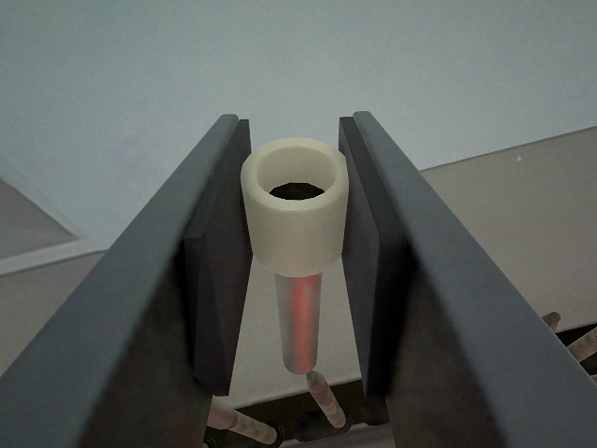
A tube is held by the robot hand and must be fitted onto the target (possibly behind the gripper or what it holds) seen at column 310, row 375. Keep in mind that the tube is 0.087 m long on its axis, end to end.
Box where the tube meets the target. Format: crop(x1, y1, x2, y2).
crop(250, 310, 350, 410)
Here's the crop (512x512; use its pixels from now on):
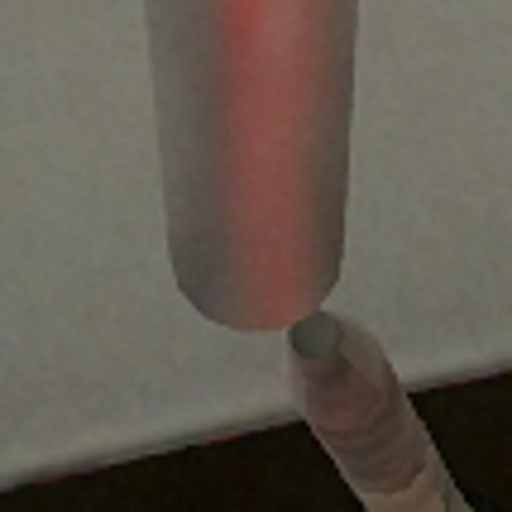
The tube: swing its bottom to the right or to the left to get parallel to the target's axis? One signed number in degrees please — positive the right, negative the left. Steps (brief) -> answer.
Bottom at [256, 246]
30 mm back along its center line: [252, 31]
If it were straight, that would be at [173, 110]
The difference has a component of 76.1 px to the right
At about 17.2 px/mm, that's 76.1 / 17.2 = 4.4 mm
Its tail end leans asin(4.4 / 30) = 8° that way, so its bottom points to the left
So: 8
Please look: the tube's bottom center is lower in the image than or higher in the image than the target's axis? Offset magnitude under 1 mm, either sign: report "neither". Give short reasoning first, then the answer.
Bottom at [256, 246], target at [311, 334]
Gap along the axis ≈ 28.0 mm
Pushed straight on, it lands at [311, 335]
Its miss has a component of 0.6 px toward the bottom of the picture
Scale that way ≈ 13.02 px/mm
Offset = 0.6 / 13.02 = 0.0 mm
So: neither
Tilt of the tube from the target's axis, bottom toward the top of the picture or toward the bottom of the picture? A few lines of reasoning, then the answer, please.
Bottom at [256, 246]
30 mm back along its center line: [252, 31]
If it were straight, that would be at [173, 110]
The difference has a component of 79.0 px toward the top of the picture
At about 17.04 px/mm, that's 79.0 / 17.04 = 4.6 mm
Its tail end leans asin(4.6 / 30) = 9° that way, so its bottom points toward the bottom of the picture
So: Down
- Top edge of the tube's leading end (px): [256, 162]
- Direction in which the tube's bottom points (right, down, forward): [0.01, 0.67, 0.74]
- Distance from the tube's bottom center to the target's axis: 0.1 mm
